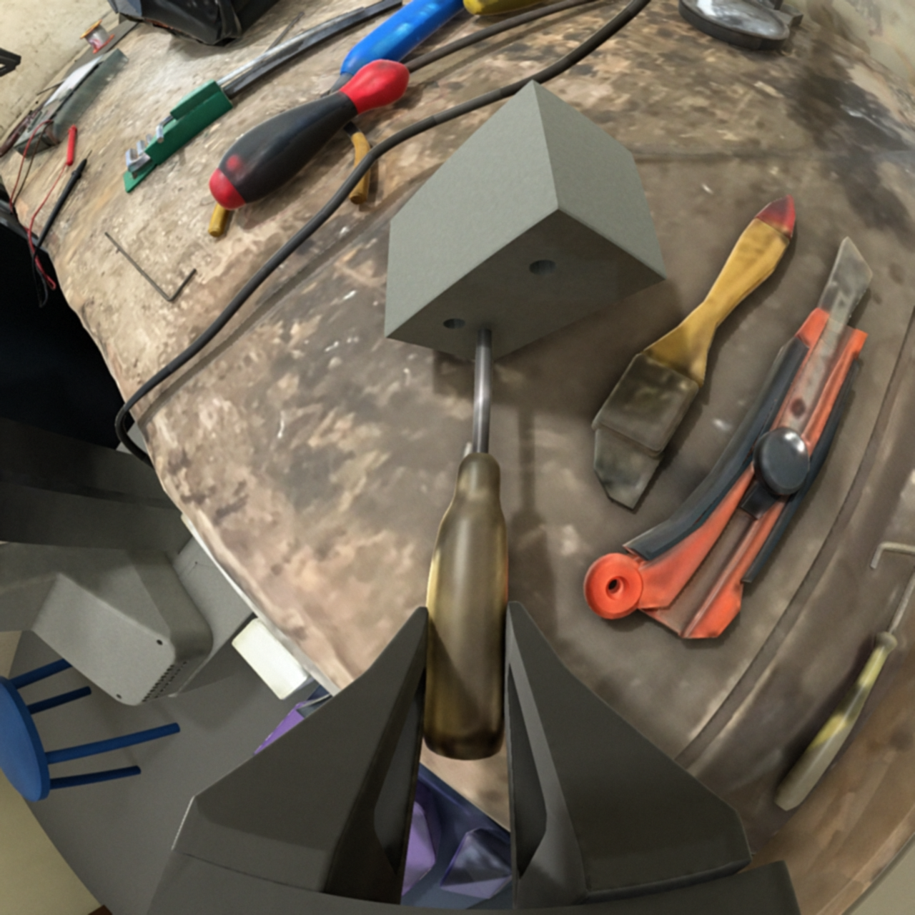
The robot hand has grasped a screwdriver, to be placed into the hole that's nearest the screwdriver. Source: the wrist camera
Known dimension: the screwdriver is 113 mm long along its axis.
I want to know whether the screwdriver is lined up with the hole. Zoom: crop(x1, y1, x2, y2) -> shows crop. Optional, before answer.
crop(420, 270, 570, 420)
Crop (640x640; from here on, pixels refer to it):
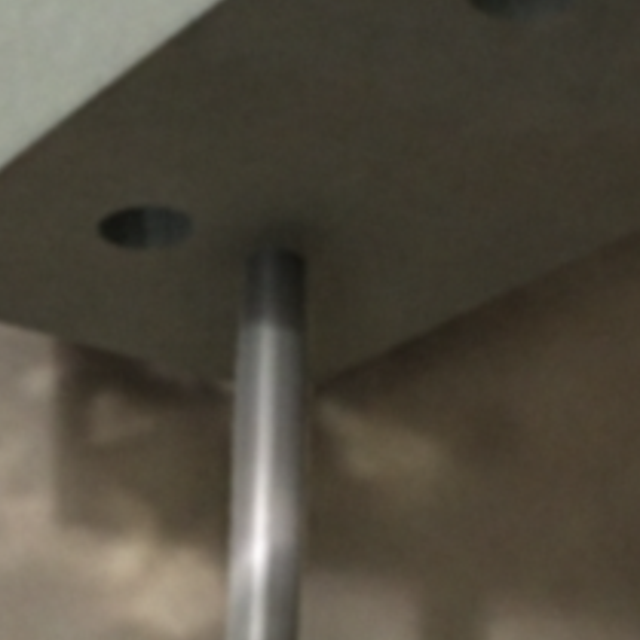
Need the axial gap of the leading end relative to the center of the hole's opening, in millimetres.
1 mm
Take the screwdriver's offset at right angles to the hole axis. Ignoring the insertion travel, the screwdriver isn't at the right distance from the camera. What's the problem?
It's too far from the camera.
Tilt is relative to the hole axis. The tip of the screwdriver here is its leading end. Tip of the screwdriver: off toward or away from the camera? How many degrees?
Away, 6°
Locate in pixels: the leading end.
[276, 254]
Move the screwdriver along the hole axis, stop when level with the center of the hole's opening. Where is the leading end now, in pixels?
[275, 243]
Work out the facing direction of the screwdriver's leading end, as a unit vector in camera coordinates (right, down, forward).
[0.04, -0.96, 0.28]
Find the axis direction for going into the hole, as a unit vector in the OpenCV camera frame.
[-0.02, -0.98, 0.19]
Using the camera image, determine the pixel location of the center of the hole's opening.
[146, 228]
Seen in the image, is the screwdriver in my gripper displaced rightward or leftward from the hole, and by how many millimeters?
Rightward, 9 mm
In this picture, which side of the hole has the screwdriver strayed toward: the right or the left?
It has strayed toward the right.
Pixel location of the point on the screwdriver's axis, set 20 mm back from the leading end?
[270, 524]
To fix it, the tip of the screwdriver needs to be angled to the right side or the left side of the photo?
It needs to be angled to the left side.
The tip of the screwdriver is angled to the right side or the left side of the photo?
It is angled to the right side.
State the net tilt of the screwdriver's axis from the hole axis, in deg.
6°
